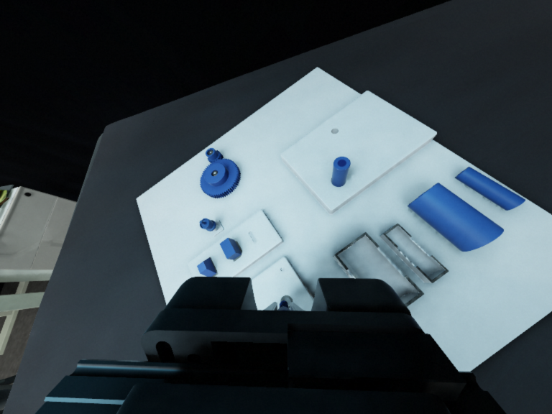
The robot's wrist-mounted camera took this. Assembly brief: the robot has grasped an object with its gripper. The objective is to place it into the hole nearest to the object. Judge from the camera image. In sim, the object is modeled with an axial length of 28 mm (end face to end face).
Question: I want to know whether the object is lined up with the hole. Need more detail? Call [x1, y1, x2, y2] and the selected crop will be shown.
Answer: [240, 260, 340, 360]
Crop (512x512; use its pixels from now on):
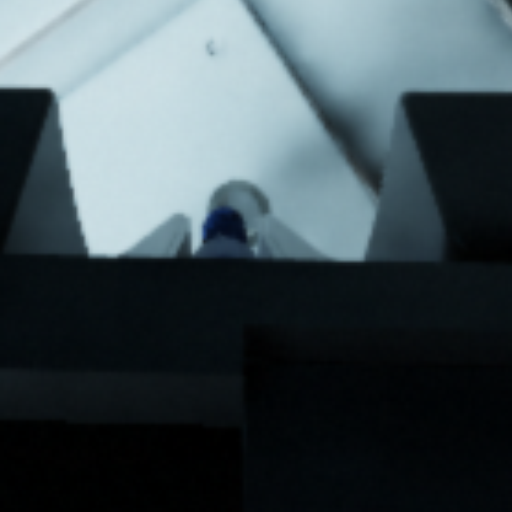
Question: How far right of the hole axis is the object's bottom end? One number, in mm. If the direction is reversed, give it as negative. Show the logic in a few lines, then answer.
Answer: Leading end at (224, 230), hole at (238, 214)
Gap along the axis ≈ 15.1 mm
Pushed straight in, it lands at (239, 216)
Its miss has a component of 0.2 px right
Scale that way ≈ 4.9 px/mm
Offset = 0.2 / 4.9 = 0.0 mm
Answer: 0.0
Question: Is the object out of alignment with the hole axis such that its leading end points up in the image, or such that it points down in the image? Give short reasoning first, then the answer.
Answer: Leading end at (224, 230)
10 mm back along its center line: (223, 252)
If it were straight, that would be at (212, 240)
The difference has a component of 11.4 px down in the image
At about 6.53 px/mm, that's 11.4 / 6.53 = 1.7 mm
Its back end leans asin(1.7 / 10) = 10° that way, so its leading end points up in the image
Answer: up
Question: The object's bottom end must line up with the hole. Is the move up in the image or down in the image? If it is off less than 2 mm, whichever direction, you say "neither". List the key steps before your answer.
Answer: Leading end at (224, 230), hole at (238, 214)
Gap along the axis ≈ 15.1 mm
Pushed straight in, it lands at (239, 216)
Its miss has a component of 1.8 px down in the image
Scale that way ≈ 5.62 px/mm
Offset = 1.8 / 5.62 = 0.3 mm
Answer: neither
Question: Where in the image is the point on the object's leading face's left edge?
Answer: (201, 230)
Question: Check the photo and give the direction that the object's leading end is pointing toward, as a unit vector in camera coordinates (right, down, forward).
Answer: [0.05, 0.17, 0.98]
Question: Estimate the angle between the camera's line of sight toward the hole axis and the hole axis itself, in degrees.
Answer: 14
